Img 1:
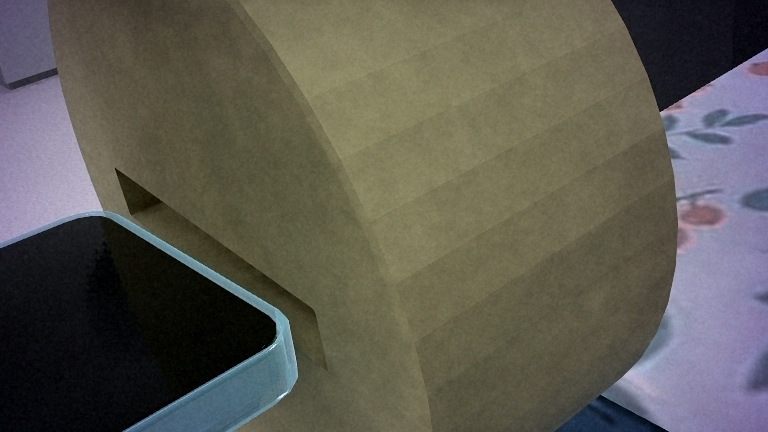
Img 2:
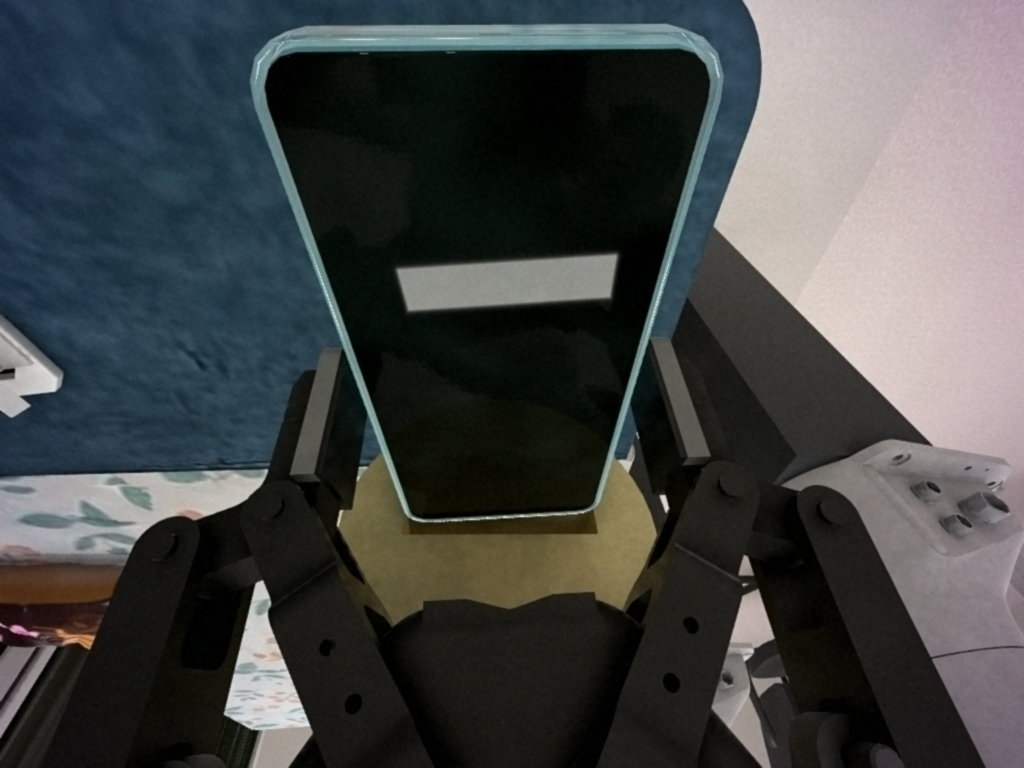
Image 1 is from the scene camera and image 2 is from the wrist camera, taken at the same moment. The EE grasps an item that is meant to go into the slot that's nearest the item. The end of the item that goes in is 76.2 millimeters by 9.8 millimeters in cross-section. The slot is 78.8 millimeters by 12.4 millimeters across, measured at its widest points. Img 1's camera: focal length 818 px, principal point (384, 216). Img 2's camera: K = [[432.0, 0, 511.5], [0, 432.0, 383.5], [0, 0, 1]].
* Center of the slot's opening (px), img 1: (203, 253)
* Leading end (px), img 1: (193, 276)
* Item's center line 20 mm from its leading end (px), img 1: (96, 323)
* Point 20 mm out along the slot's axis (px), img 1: (104, 301)
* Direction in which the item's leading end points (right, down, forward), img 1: [0.73, -0.38, 0.57]
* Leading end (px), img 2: (502, 507)
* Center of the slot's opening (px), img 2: (501, 520)
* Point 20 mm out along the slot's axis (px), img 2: (503, 492)
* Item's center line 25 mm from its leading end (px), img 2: (502, 474)
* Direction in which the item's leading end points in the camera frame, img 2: [0.00, 0.69, 0.72]
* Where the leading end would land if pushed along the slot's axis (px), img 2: (502, 511)
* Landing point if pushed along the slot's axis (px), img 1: (207, 269)
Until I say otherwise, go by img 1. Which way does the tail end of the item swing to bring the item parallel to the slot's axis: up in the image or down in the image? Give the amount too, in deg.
0.8 degrees down
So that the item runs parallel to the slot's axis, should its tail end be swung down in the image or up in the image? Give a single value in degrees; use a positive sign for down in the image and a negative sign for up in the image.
0.8
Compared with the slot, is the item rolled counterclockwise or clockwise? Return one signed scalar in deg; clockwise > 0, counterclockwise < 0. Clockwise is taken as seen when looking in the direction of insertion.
-1.4
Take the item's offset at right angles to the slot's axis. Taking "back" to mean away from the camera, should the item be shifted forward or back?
forward
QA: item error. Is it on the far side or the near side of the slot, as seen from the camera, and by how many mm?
Far side, 2.8 mm
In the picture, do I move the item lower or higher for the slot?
Move it higher in the picture.
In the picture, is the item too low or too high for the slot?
It's too low in the picture.
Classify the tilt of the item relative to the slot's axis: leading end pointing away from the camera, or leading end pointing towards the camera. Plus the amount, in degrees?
5.3 degrees away
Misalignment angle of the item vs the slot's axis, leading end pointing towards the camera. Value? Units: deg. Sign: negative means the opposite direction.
-5.3
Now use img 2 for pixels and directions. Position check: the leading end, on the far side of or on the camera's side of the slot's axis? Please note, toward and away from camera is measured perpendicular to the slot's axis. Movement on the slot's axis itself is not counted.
Far side
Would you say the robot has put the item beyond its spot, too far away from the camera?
Yes
